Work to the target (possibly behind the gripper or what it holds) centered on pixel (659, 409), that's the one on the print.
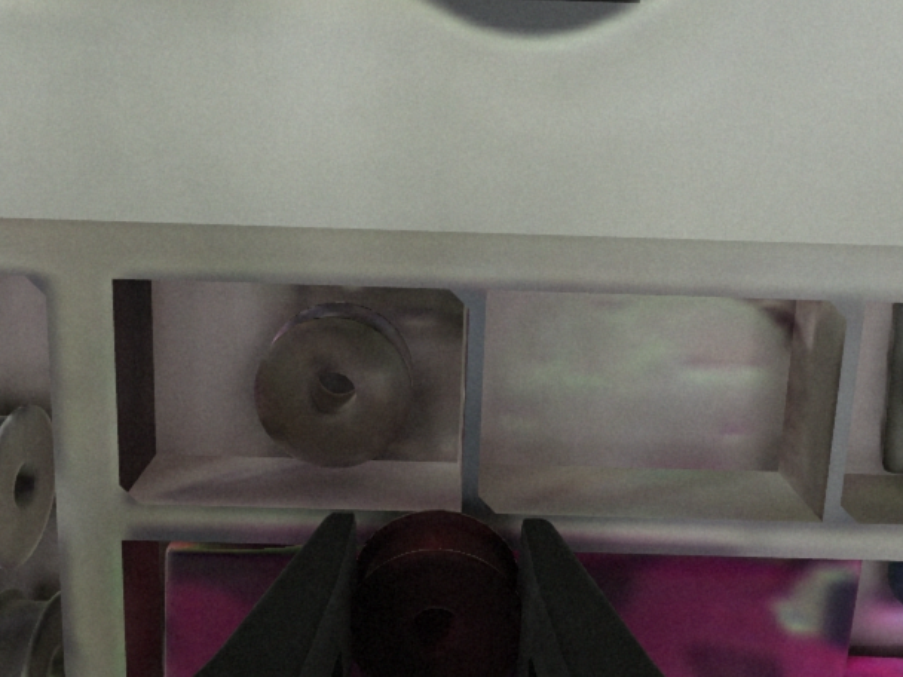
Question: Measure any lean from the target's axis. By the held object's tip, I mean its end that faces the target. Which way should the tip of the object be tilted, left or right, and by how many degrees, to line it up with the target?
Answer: Left, 2.1 degrees
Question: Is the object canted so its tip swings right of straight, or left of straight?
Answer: Right
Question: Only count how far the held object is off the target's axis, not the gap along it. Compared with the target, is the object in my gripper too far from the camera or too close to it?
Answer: It's too far from the camera.
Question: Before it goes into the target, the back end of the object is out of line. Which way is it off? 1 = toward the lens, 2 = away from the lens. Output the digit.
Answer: 2
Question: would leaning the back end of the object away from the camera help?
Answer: no
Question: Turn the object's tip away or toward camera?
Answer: away
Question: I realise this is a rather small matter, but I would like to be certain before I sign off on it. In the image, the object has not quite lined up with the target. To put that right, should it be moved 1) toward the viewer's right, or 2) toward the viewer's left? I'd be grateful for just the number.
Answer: 1
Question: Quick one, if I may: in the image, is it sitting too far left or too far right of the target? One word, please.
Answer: left
